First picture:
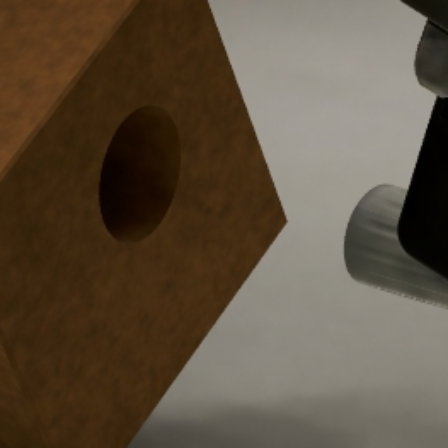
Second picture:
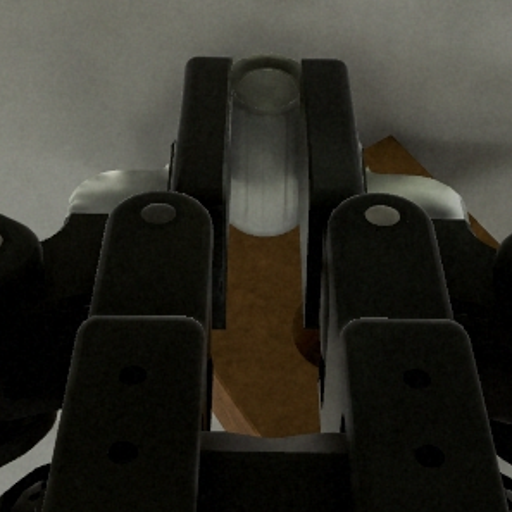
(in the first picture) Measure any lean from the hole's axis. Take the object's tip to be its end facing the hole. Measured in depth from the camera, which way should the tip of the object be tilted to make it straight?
Toward the camera
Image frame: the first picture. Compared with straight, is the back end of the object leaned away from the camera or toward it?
Toward the camera
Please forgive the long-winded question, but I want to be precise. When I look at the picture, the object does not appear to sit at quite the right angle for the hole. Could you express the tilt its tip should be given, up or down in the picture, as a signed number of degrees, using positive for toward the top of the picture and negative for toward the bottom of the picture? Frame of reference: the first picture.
-3°
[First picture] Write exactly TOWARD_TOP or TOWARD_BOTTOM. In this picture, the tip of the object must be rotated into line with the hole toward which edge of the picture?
TOWARD_BOTTOM
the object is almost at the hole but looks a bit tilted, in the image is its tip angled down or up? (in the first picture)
its tip is angled up.
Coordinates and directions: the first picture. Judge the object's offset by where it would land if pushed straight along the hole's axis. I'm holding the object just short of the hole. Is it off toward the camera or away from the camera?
It's off away from the camera.
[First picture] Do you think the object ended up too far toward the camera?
No
